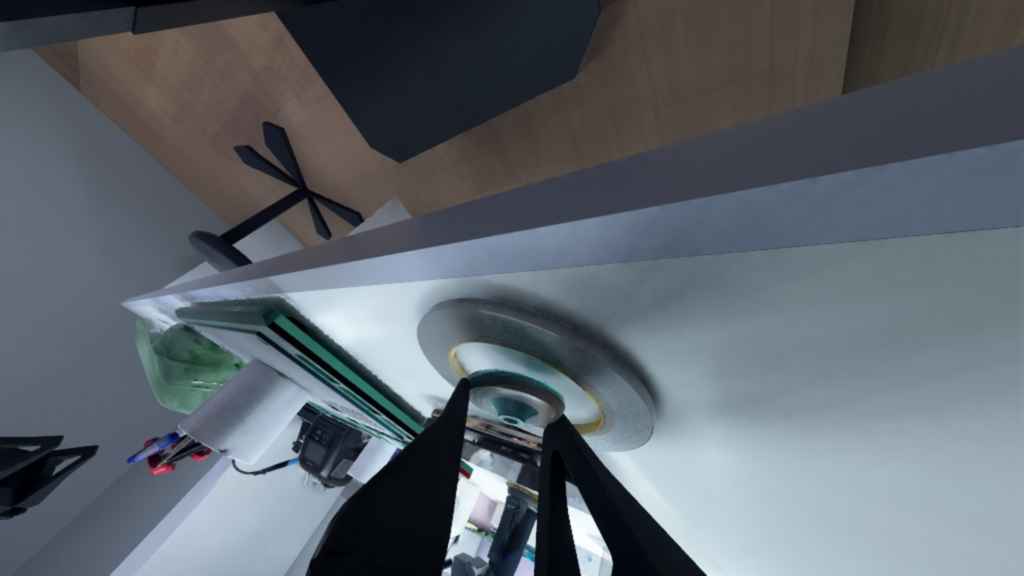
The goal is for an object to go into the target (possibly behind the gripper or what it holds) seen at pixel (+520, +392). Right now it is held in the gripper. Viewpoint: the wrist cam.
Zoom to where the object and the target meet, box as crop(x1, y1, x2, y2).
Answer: crop(410, 210, 730, 530)
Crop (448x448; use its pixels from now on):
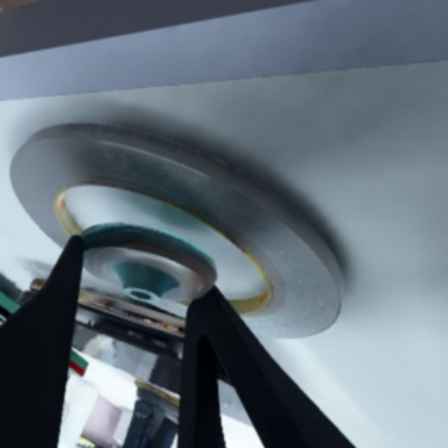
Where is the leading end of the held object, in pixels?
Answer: [148, 250]
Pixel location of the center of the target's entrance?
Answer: [154, 255]
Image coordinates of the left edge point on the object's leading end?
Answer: [84, 232]
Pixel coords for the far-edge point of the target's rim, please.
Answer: [140, 286]
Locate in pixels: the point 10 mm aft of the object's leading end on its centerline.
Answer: [140, 282]
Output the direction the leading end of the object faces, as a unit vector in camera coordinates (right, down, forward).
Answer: [0.23, -0.75, 0.62]
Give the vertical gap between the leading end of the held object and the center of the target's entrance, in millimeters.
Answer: 6
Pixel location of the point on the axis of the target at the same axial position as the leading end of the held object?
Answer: [147, 271]
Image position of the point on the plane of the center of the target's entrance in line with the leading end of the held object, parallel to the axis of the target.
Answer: [155, 233]
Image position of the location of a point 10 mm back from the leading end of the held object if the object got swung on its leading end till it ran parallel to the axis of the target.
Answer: [134, 280]
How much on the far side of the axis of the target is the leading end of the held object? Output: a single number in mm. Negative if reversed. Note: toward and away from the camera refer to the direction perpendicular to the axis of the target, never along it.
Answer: -18
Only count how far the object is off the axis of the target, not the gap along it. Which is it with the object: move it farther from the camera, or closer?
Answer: Move it farther from the camera, 18 mm.
